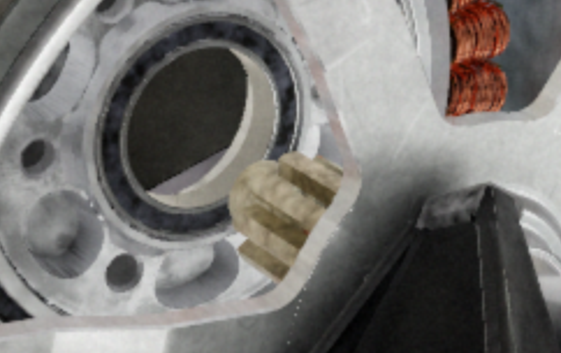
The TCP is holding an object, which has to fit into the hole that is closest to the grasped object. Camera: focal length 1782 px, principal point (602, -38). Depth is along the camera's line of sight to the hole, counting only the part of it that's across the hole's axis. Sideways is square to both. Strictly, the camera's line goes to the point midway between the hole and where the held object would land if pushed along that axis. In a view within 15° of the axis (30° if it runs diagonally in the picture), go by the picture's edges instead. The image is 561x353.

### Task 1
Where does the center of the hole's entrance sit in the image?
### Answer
(203, 128)

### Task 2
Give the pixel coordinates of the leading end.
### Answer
(260, 194)

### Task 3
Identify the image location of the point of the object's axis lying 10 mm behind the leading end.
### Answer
(325, 235)

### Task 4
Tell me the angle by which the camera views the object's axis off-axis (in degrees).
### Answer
38°

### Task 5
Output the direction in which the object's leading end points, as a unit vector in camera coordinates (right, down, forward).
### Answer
[-0.66, -0.24, 0.71]

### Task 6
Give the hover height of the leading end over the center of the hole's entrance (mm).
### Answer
14.1 mm

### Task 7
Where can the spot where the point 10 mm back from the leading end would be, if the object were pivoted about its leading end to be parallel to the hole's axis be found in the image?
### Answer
(327, 232)

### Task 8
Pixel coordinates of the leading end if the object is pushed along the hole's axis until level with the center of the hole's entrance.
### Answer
(175, 146)

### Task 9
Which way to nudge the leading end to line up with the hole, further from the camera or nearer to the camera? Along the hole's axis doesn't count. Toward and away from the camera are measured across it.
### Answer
further

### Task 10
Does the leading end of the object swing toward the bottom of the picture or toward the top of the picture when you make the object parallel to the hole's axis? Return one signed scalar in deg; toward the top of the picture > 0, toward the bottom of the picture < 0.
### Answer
-1

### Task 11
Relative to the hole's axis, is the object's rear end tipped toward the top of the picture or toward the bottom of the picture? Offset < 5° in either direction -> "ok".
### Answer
ok
